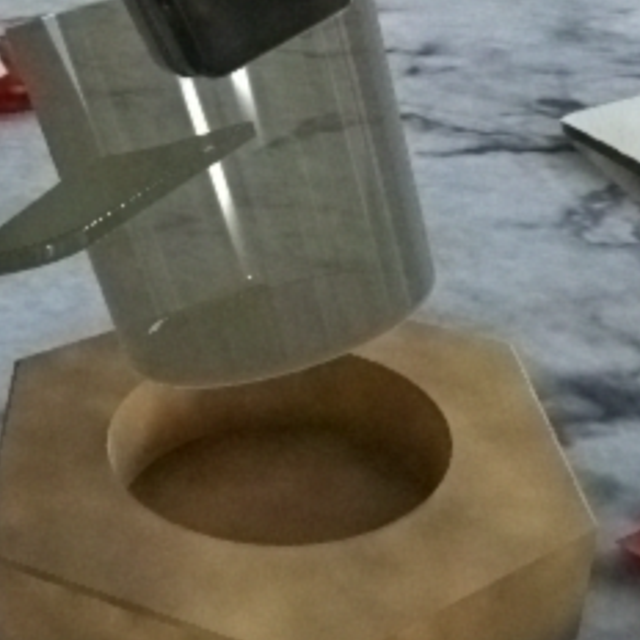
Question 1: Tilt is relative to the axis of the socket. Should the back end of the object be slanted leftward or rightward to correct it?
It should be slanted rightward.
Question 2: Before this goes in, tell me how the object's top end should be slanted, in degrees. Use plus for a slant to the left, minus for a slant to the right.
-17°
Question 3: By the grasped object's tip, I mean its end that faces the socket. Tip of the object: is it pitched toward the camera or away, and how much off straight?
Toward, 12°
